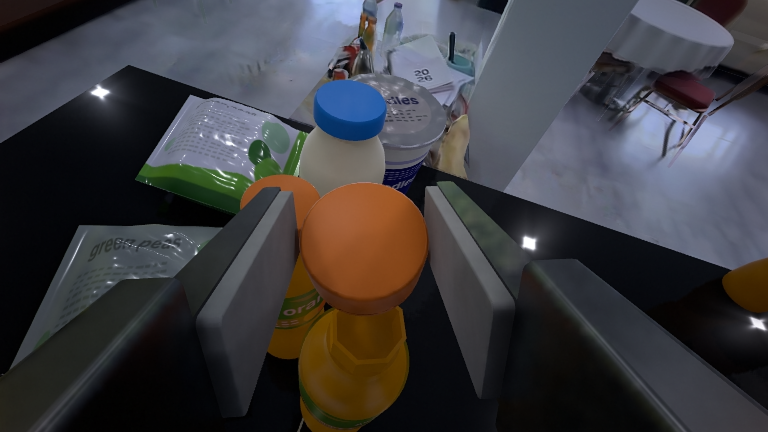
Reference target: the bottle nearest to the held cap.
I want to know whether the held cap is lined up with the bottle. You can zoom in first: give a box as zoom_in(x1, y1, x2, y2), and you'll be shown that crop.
zoom_in(230, 160, 480, 410)
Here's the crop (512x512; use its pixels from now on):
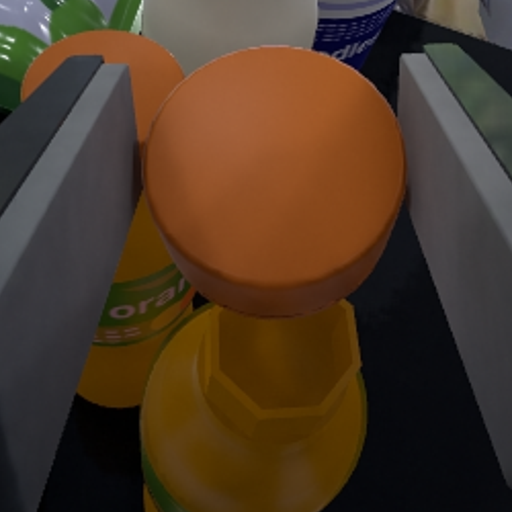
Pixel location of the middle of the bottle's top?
(285, 338)
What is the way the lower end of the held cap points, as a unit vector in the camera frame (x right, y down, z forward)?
[-0.04, 0.45, 0.89]
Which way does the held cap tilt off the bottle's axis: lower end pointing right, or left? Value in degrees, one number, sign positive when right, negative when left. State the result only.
5
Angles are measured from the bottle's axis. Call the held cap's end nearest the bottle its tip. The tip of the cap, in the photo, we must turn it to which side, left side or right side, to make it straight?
left
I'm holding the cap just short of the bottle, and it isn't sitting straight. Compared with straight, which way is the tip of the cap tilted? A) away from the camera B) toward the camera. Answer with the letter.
A
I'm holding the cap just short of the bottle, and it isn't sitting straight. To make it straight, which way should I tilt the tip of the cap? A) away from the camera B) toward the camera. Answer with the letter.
B
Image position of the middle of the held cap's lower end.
(277, 203)
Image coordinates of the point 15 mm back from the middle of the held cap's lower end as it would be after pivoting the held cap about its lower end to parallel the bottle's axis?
(294, 144)
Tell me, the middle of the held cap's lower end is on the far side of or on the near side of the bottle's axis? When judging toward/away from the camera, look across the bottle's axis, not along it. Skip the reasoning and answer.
Far side
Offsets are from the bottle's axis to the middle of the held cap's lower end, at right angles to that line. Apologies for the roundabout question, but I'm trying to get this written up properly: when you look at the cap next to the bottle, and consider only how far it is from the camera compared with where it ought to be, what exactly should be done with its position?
Move it closer to the camera
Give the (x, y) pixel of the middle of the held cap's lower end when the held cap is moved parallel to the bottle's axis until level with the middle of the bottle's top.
(253, 286)
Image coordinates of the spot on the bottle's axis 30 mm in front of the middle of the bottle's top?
(319, 261)
